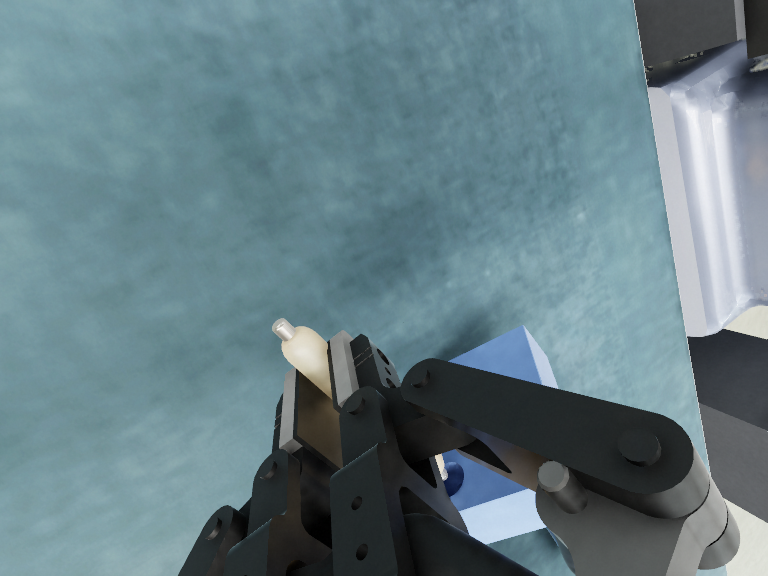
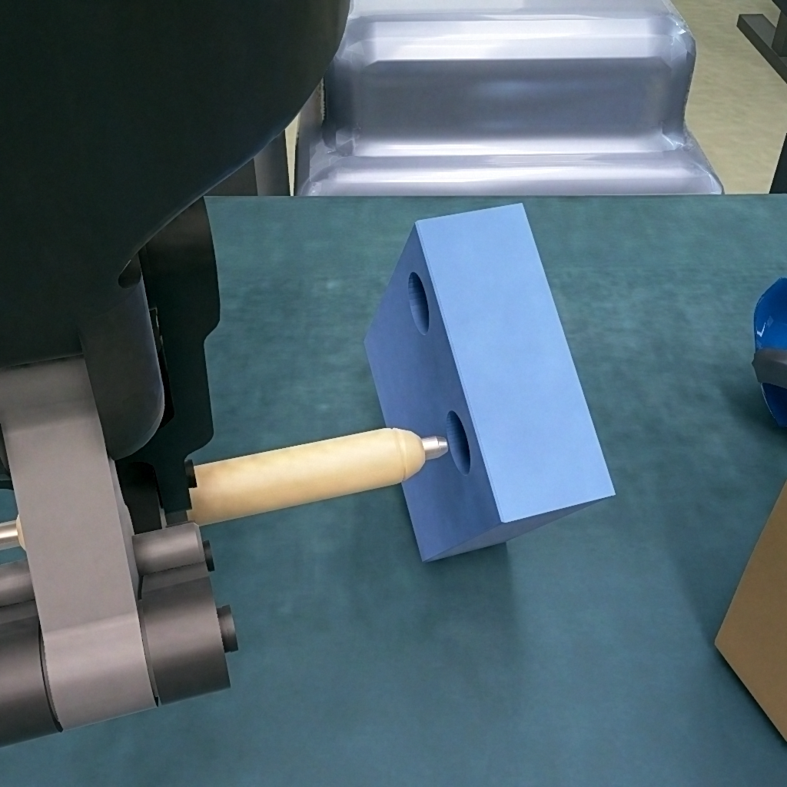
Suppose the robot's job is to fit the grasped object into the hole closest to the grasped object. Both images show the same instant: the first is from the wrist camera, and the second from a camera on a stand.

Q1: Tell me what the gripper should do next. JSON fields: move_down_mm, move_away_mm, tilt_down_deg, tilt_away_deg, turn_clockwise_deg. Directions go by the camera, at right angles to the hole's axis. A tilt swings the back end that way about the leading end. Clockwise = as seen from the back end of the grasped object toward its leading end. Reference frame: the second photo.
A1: {"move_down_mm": 0.3, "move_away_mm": 0.5, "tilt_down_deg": 1, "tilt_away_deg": 1, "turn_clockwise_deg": 0}
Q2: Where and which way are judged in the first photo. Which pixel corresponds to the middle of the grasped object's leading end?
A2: [444, 476]
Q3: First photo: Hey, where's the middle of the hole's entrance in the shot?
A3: [448, 479]
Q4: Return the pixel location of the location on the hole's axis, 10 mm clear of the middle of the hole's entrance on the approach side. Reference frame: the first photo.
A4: [434, 467]
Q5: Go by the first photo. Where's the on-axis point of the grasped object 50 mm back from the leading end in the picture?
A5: [370, 409]
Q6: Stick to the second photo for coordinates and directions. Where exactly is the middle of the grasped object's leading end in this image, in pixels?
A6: [446, 444]
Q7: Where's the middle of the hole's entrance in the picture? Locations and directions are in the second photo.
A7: [458, 443]
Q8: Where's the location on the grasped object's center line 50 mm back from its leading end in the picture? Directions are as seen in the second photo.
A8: [228, 489]
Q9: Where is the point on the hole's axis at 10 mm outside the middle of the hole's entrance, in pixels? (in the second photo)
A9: [416, 452]
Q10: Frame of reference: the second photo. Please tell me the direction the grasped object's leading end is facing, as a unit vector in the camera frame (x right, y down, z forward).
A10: [0.95, -0.18, 0.24]
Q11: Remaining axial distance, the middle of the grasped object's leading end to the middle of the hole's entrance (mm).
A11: 3 mm
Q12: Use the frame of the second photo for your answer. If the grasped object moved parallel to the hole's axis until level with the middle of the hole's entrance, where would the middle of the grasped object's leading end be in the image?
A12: [458, 441]
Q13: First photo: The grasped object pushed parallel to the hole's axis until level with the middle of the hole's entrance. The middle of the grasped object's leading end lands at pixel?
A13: [448, 480]
